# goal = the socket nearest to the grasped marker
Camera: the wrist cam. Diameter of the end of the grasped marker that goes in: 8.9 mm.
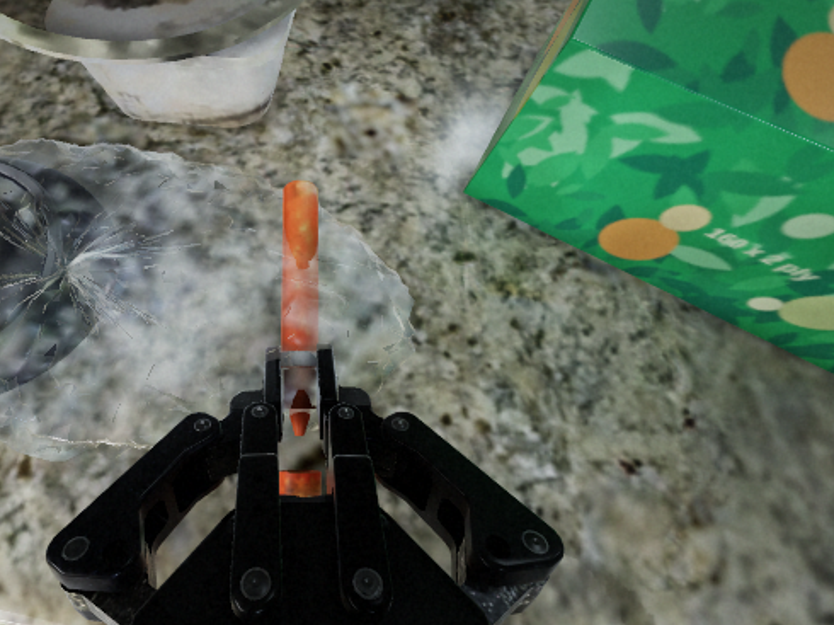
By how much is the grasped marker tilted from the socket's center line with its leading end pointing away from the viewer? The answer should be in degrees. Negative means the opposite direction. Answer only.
5
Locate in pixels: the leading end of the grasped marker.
[299, 435]
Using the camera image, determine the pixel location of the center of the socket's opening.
[299, 471]
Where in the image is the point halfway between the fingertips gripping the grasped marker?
[299, 364]
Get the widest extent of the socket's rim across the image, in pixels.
24
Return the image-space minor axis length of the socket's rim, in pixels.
2
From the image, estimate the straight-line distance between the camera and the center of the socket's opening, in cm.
19.4 cm
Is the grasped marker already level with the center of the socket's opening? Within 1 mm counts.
no
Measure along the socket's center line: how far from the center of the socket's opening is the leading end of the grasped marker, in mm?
15.2 mm
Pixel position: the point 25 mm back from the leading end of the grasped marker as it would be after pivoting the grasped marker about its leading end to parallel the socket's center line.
[300, 377]
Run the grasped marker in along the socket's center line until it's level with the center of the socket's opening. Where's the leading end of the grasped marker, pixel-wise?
[299, 472]
